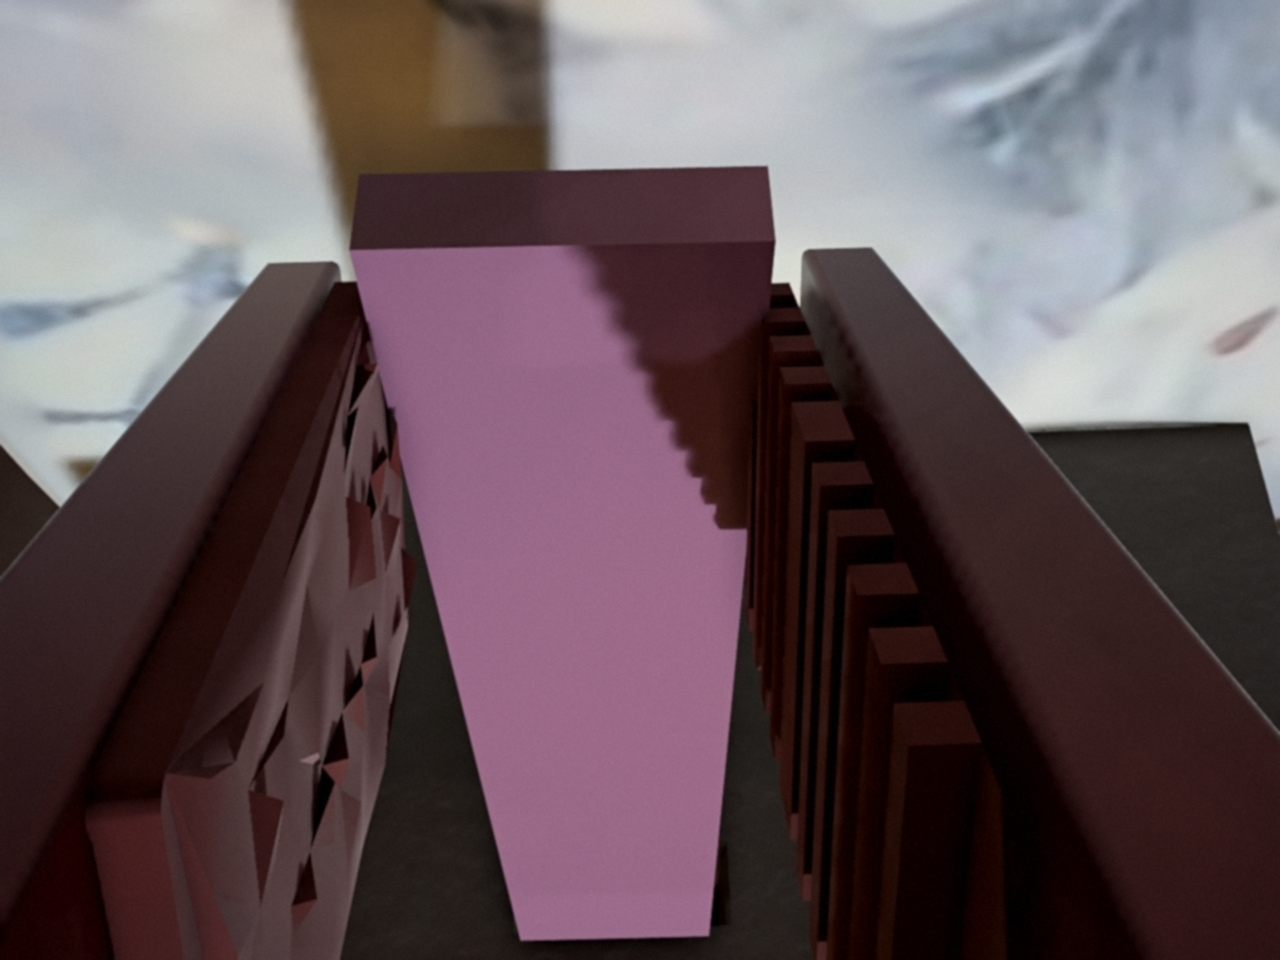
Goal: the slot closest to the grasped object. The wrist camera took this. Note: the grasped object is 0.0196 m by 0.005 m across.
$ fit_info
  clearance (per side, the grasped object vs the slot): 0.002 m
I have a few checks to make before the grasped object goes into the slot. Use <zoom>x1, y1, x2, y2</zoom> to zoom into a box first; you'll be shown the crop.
<zoom>340, 450, 850, 960</zoom>
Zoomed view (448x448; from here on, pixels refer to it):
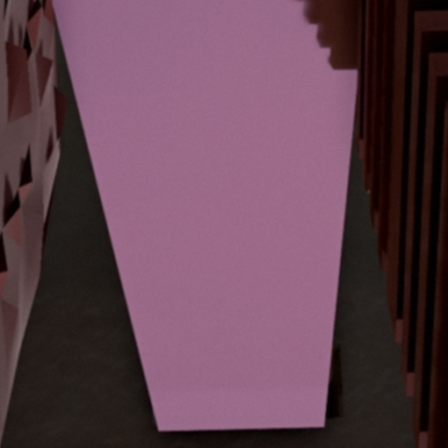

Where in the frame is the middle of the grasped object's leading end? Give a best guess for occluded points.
(241, 407)

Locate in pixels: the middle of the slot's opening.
(247, 383)

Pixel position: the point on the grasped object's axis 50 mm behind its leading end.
(227, 221)

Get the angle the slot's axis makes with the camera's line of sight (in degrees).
12°

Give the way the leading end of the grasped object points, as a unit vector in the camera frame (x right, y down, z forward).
[0.01, 0.57, 0.82]

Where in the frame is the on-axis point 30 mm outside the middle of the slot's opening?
(245, 322)

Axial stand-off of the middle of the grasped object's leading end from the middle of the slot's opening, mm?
Hard to tell when looking along the axis: roughly 3 to 20 mm. A look from the side would help.

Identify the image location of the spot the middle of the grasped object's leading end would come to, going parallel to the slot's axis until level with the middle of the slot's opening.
(241, 416)

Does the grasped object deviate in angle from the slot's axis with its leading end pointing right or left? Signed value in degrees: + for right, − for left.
1

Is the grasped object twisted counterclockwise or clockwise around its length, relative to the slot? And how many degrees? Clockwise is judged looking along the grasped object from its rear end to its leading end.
Clockwise, 1°

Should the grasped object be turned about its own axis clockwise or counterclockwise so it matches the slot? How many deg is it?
Counterclockwise, 1°

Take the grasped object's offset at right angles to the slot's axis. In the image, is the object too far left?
Yes

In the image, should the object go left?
No

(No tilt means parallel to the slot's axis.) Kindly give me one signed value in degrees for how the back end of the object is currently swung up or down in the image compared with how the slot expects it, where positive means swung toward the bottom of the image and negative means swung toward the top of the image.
-7°

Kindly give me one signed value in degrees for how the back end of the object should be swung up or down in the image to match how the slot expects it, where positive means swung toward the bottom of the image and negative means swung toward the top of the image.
+7°

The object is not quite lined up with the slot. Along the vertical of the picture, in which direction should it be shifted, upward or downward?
Upward

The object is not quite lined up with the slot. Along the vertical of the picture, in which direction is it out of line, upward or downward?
Downward
